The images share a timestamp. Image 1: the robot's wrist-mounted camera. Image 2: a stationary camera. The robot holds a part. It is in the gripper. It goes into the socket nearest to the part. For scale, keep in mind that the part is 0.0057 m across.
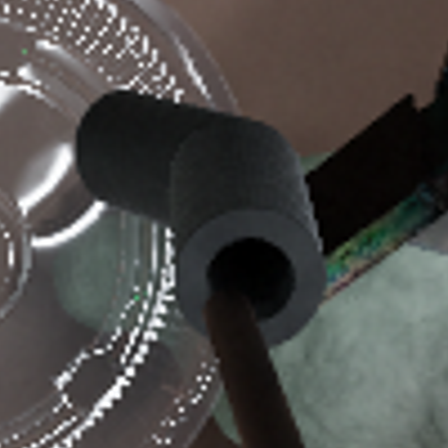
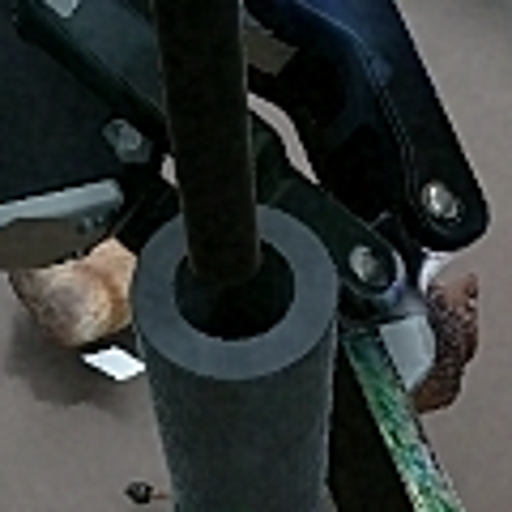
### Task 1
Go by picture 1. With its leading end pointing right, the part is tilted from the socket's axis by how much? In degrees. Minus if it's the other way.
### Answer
-3
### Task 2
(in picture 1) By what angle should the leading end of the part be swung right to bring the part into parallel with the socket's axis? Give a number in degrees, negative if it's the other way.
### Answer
+3
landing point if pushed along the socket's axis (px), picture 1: (224, 287)
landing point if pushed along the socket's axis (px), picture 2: (229, 318)
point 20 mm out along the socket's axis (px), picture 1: (258, 335)
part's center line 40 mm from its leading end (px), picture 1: (262, 413)
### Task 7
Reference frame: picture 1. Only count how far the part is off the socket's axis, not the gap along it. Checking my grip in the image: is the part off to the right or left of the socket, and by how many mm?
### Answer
Left, 3.2 mm
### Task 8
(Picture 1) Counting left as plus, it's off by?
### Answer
3.2 mm
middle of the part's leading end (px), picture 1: (227, 312)
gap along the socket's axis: 9.3 mm
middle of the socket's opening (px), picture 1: (250, 280)
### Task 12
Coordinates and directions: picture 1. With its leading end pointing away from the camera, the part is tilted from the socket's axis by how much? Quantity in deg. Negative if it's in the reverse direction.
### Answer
+4
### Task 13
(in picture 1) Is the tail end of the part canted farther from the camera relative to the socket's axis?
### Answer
no
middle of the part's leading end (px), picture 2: (225, 258)
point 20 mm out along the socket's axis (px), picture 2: (226, 141)
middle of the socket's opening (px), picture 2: (233, 285)
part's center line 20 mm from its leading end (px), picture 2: (203, 74)
